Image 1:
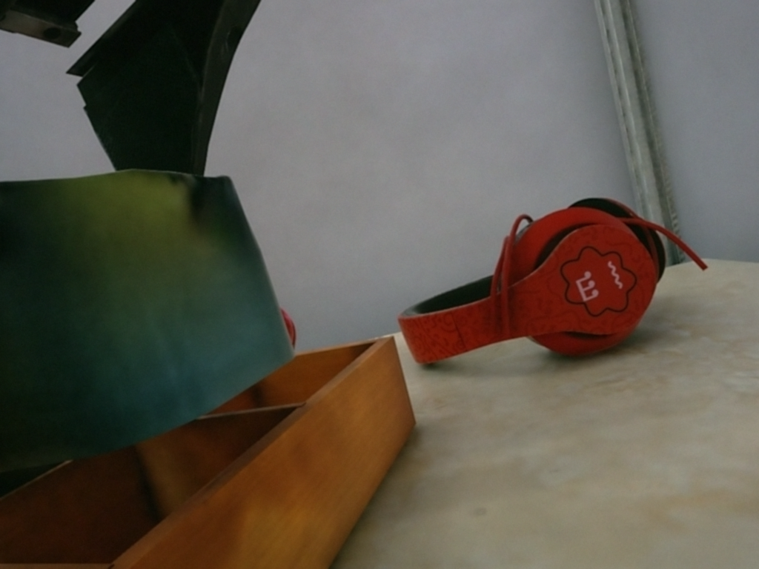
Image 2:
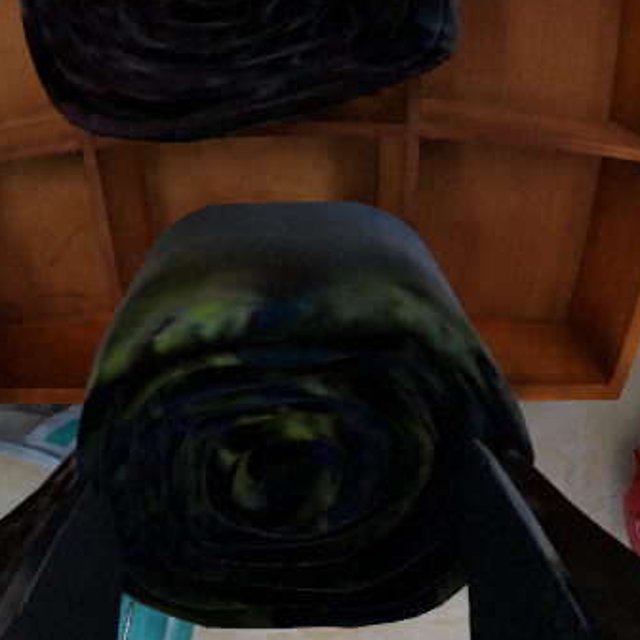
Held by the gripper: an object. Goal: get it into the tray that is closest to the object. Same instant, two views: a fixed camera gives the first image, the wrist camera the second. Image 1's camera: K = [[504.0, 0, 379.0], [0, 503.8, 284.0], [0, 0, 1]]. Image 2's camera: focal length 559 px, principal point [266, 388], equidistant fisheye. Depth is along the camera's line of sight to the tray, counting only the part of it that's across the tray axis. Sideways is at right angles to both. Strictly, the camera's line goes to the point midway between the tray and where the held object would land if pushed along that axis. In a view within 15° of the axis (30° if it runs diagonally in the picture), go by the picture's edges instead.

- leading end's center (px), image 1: [159, 404]
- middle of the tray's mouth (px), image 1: [122, 474]
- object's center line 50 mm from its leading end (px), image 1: [108, 253]
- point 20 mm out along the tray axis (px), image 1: [102, 413]
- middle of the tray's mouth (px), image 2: [255, 276]
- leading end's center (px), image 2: [293, 343]
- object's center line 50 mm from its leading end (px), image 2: [296, 473]
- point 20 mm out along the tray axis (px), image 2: [251, 312]
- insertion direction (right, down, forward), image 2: [0.04, -0.63, 0.78]
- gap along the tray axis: 17.1 mm
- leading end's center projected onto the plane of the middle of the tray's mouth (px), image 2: [293, 310]
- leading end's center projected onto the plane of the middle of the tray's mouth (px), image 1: [174, 455]
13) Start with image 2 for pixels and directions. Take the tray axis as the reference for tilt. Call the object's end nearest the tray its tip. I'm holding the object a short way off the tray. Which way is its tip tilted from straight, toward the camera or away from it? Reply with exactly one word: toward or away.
away
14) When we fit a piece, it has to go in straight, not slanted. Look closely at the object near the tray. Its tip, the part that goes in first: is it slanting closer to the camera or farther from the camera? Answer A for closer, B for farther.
B
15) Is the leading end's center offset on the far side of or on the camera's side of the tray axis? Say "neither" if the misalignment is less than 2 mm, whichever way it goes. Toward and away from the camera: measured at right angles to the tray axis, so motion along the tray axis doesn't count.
far side
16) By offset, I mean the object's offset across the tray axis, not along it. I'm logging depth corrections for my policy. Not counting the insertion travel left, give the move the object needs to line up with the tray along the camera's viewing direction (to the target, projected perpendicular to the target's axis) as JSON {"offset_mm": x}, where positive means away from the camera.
{"offset_mm": -10.7}
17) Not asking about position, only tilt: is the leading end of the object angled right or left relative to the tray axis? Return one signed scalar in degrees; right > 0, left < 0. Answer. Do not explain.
0
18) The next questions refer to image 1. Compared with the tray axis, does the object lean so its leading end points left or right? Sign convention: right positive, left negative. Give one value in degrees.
1
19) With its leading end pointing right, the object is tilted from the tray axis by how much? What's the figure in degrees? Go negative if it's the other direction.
1
